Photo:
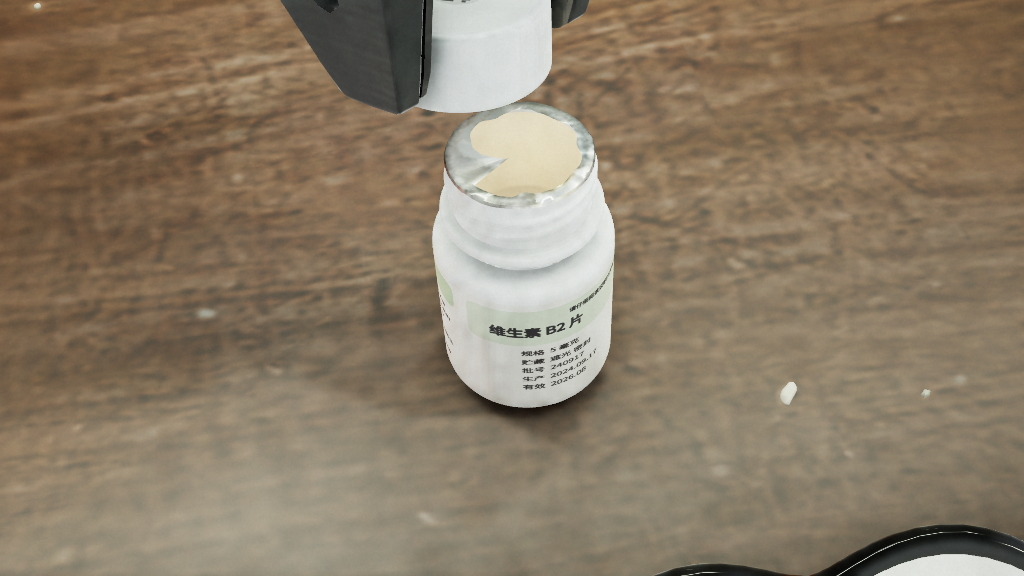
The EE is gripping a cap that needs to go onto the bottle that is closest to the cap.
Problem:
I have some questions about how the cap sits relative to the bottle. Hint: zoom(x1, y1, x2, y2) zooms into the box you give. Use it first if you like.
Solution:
zoom(270, 0, 750, 480)
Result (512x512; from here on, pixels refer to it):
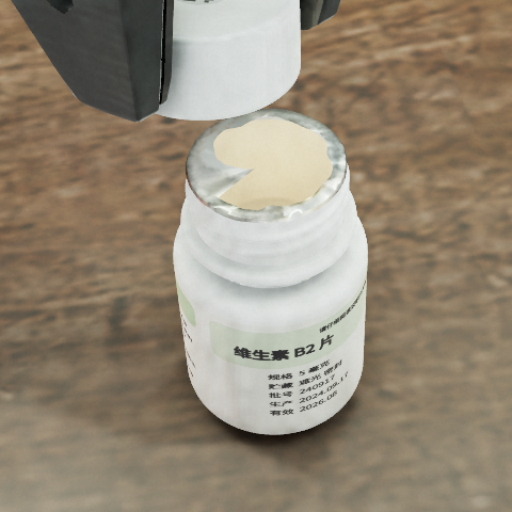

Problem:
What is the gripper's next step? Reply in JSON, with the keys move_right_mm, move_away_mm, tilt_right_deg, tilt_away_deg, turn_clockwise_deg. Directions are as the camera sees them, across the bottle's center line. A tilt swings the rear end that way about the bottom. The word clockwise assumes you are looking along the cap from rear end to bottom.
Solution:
{"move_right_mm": 7.4, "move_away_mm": -6.7, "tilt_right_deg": -2, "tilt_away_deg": -7, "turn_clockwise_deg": 0}
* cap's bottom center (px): [205, 66]
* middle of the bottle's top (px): [266, 161]
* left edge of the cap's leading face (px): [110, 70]
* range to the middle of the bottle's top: 17.6 cm
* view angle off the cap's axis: 57.3°
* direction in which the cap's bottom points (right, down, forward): [0.01, 0.72, 0.69]
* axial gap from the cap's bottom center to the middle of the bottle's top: 12.0 mm
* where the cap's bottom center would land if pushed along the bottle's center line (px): [211, 132]
